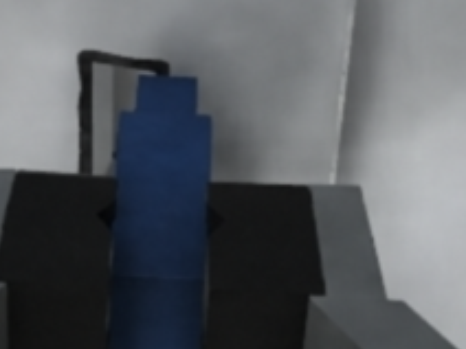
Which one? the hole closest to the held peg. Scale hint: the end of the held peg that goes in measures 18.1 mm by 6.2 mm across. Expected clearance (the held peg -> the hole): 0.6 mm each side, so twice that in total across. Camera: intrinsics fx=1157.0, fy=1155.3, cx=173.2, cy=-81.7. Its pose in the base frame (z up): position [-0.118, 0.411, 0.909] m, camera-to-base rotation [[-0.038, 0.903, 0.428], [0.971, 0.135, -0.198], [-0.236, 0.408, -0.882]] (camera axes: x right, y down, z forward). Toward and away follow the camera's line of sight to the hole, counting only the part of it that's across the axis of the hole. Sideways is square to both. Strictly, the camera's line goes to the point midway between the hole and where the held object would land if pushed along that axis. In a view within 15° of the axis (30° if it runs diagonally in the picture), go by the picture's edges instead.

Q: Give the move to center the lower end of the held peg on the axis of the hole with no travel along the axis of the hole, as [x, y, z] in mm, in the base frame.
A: [1.9, -5.3, 0.0]
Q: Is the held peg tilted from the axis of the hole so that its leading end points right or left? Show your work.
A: Leading end at [164, 145]
20 mm back along its center line: [157, 275]
If it were straight, that would be at [112, 270]
The difference has a component of 43.5 px right
At about 10.77 px/mm, that's 43.5 / 10.77 = 4.0 mm
Its rear end leans asin(4.0 / 20) = 12° that way, so its leading end points left
So: Left
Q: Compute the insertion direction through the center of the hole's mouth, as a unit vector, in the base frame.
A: [0.00, 0.00, -1.00]
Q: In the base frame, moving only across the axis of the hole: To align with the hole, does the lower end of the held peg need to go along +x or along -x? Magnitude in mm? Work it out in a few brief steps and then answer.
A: Move right ≈ -4.4 mm, along [0.31, 0.95, 0.00]
Move farther from the camera ≈ 3.4 mm, along [0.95, -0.31, 0.00]
x: -4.4 × 0.31 + 3.4 × 0.95 = 1.9 mm
So: +x, 1.9 mm
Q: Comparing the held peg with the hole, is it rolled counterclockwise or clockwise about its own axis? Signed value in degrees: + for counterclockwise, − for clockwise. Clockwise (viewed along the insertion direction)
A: 0
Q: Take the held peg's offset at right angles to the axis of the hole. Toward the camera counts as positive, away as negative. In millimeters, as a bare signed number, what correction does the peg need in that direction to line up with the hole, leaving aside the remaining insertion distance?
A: -3.4
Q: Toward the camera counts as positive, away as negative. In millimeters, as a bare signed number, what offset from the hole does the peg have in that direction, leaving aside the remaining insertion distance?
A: 3.4
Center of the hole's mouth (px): [122, 140]
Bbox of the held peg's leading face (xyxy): [133, 73, 197, 213]
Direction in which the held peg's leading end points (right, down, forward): [0.02, -0.43, 0.90]
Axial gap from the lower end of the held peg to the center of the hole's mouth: 2.2 mm
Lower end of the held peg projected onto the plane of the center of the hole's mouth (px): [169, 134]
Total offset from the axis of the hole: 5.6 mm
